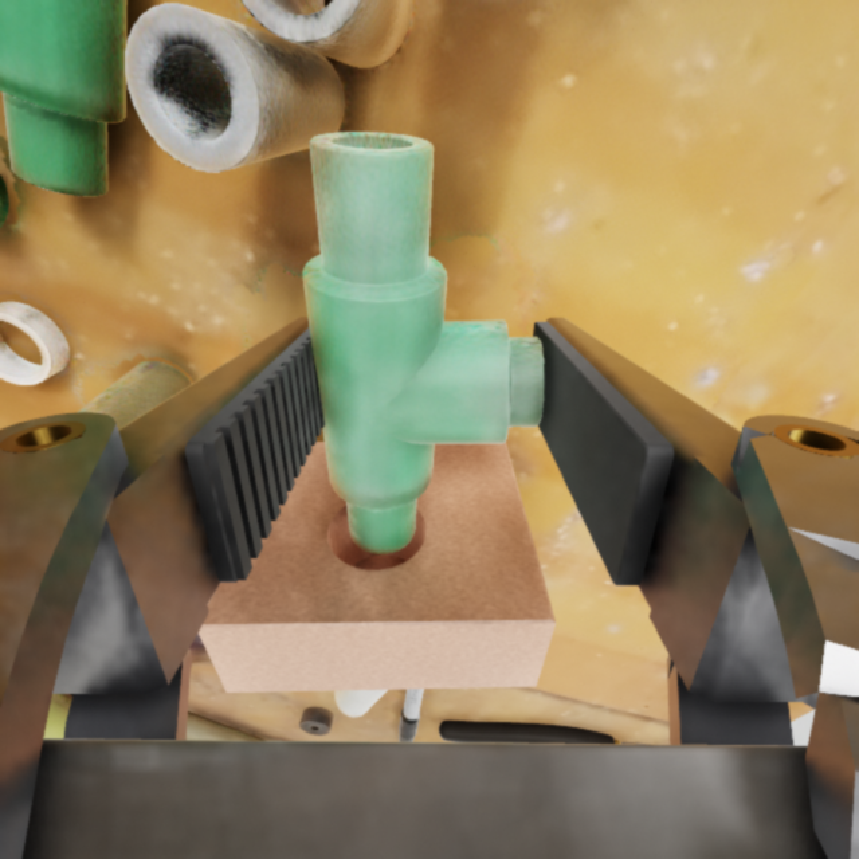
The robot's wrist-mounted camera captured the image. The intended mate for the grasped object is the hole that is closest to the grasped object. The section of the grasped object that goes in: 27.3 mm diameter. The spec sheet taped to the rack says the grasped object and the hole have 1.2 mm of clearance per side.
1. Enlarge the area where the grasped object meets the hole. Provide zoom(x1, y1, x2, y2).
zoom(240, 220, 710, 690)
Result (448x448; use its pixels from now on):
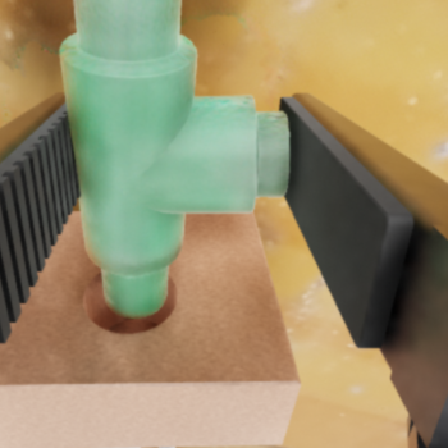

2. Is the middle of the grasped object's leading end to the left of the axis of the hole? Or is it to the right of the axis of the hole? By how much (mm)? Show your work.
Leading end at [135, 292], hole at [130, 295]
Gap along the axis ≈ 1.2 mm
Pushed straight in, it lands at [136, 295]
Its miss has a component of 5.2 px to the right
Scale that way ≈ 3.16 px/mm
Offset = 5.2 / 3.16 = 1.6 mm
Answer: Right, 1.6 mm

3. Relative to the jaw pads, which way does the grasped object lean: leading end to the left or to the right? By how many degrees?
Left, 2 degrees

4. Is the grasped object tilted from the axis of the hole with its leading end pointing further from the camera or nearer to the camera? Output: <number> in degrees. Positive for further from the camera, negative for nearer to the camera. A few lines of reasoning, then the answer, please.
If it were straight, the grasped object would be seen about 43° from end-on
It's seen about 37° from end-on
Its rear end leans 43 - 37 = 6° nearer to the camera, so its leading end points further from the camera
Answer: 6
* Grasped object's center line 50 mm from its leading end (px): [130, 165]
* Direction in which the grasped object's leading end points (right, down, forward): [-0.04, 0.76, 0.65]
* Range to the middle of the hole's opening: 14.4 cm
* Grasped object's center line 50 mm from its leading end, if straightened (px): [128, 154]
